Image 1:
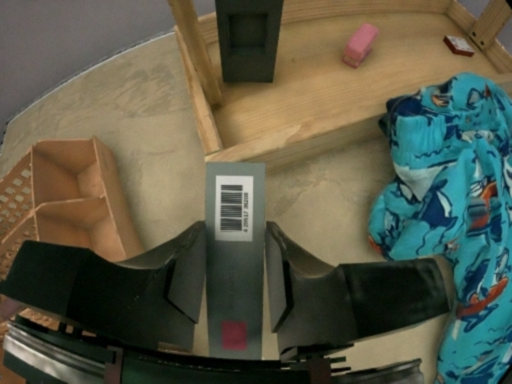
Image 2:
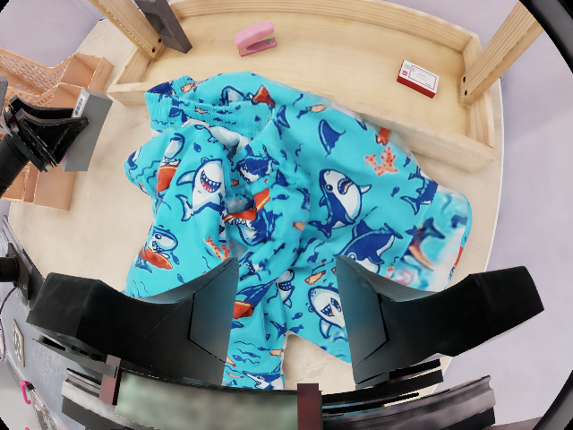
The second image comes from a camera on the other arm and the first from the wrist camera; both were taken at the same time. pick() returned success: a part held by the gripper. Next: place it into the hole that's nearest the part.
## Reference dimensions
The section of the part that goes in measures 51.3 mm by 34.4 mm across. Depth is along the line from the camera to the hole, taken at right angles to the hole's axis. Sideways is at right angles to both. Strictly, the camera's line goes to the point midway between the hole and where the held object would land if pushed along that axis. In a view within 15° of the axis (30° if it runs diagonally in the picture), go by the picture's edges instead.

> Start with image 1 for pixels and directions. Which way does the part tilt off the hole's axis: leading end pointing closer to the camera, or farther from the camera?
Closer
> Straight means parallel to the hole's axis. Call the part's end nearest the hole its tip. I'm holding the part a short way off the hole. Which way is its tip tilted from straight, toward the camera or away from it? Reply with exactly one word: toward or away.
toward
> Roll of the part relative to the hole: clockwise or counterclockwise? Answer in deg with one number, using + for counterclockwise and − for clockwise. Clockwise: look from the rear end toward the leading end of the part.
0
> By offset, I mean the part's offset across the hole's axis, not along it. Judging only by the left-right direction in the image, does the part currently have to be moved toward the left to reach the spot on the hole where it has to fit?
No
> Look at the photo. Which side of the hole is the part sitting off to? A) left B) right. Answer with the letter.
A
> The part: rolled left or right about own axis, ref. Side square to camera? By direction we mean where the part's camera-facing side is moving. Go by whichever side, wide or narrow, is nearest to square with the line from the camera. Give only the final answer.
Left
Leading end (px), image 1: (237, 168)
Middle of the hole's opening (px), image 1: (247, 35)
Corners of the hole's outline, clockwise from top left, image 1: (226, 13), (268, 13), (265, 55), (229, 55)
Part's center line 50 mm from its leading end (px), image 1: (235, 243)
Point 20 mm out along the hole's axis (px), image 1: (247, 47)
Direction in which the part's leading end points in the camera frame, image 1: [0.02, -1.00, 0.07]
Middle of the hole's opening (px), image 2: (158, 24)
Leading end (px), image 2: (97, 94)
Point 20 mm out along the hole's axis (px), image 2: (149, 33)
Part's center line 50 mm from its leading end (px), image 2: (85, 123)
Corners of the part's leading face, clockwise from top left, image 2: (81, 87), (105, 94), (113, 101), (89, 94)
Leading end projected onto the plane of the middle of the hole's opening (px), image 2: (156, 24)
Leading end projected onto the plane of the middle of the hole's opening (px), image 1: (242, 36)
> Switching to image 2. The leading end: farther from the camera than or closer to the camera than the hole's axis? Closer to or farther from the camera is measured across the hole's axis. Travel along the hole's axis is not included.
Farther
